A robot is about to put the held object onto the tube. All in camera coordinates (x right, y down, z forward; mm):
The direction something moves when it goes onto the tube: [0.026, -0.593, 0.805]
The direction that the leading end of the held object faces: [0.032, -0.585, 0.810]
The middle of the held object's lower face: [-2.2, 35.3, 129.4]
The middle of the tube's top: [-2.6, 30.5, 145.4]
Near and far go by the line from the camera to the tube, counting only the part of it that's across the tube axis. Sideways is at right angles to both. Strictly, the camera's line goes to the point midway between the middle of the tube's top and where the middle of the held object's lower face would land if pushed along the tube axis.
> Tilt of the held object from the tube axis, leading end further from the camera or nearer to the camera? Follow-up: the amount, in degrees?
further, 0.5°
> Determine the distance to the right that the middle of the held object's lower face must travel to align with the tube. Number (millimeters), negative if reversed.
-0.5
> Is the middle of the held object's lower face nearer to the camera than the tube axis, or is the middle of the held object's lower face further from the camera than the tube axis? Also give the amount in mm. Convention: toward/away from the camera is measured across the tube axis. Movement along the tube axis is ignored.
nearer, 5.6 mm
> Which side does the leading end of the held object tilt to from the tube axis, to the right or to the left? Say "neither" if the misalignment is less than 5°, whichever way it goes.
neither
